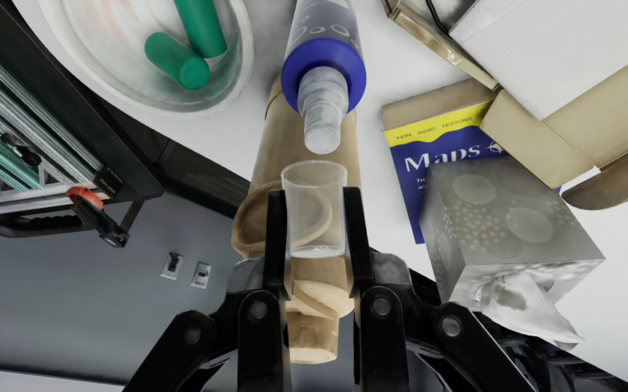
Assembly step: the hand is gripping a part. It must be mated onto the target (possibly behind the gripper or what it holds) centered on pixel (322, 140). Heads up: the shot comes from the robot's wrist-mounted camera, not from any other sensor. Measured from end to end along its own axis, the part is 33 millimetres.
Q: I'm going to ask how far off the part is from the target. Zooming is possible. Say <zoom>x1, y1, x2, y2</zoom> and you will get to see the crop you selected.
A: <zoom>220, 70, 430, 280</zoom>
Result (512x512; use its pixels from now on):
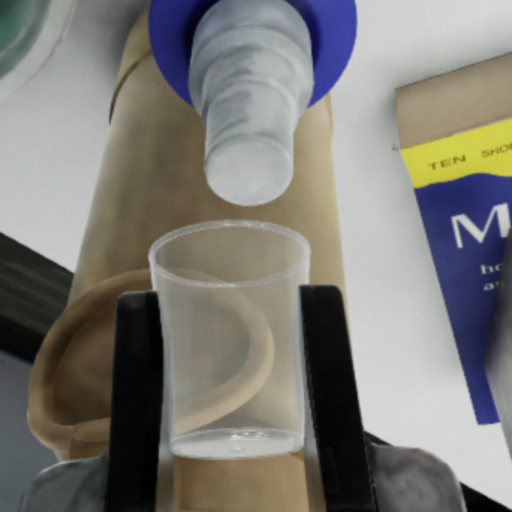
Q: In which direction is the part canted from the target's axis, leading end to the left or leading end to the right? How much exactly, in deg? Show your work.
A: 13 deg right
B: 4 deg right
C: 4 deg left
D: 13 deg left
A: Leading end at (229, 254)
30 mm back along its center line: (236, 429)
If it were straight, that would be at (222, 402)
The difference has a component of 13.9 px to the right
At about 6.64 px/mm, that's 13.9 / 6.64 = 2.1 mm
Its rear end leans asin(2.1 / 30) = 4° that way, so its leading end points to the left
Answer: C
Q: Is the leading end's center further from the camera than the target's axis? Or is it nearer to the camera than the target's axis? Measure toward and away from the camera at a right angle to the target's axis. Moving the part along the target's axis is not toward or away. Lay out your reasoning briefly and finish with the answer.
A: Leading end at (229, 254), target at (248, 172)
Gap along the axis ≈ 23.7 mm
Pushed straight on, it lands at (233, 168)
Its miss has a component of 3.8 px nearer to the camera
Scale that way ≈ 4.12 px/mm
Offset = 3.8 / 4.12 = 0.9 mm
Answer: Nearer
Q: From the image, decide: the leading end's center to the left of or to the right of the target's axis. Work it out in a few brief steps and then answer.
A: Leading end at (229, 254), target at (248, 172)
Gap along the axis ≈ 23.7 mm
Pushed straight on, it lands at (233, 168)
Its miss has a component of 15.3 px to the left
Scale that way ≈ 5.17 px/mm
Offset = 15.3 / 5.17 = 3.0 mm
Answer: Left
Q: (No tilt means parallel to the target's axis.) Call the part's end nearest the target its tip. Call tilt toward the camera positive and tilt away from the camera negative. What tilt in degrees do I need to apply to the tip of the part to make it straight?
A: -22°
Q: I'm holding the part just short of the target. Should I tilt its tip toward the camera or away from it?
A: Away from the camera.
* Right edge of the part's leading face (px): (309, 252)
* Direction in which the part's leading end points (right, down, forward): [-0.03, -0.94, 0.33]
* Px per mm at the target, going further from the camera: 4.1
